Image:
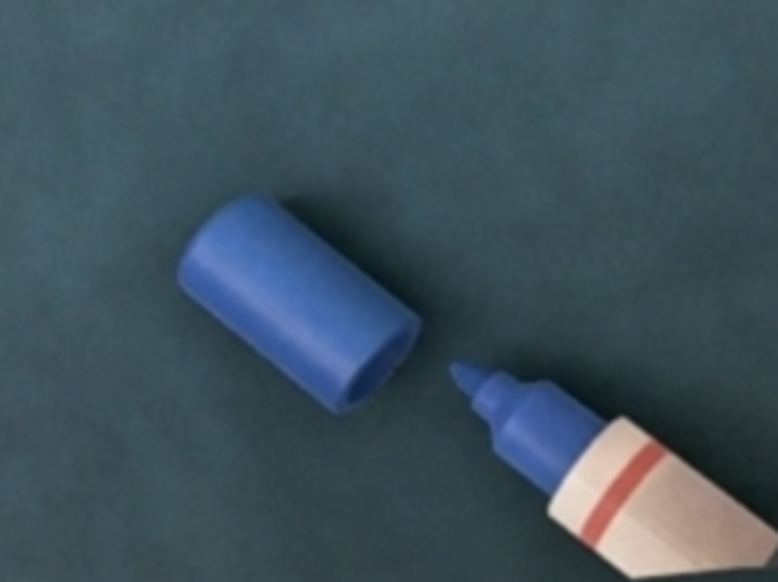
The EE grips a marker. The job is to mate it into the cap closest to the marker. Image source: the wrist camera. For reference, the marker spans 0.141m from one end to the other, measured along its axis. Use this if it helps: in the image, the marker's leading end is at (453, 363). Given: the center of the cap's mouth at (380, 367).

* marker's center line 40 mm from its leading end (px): (663, 524)
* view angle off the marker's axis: 73°
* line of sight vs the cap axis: 77°
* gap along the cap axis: 8.3 mm
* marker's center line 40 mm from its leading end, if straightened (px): (659, 530)
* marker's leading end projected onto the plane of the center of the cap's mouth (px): (410, 328)

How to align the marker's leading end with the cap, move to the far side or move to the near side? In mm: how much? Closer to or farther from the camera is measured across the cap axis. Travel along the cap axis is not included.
far side, 1.7 mm
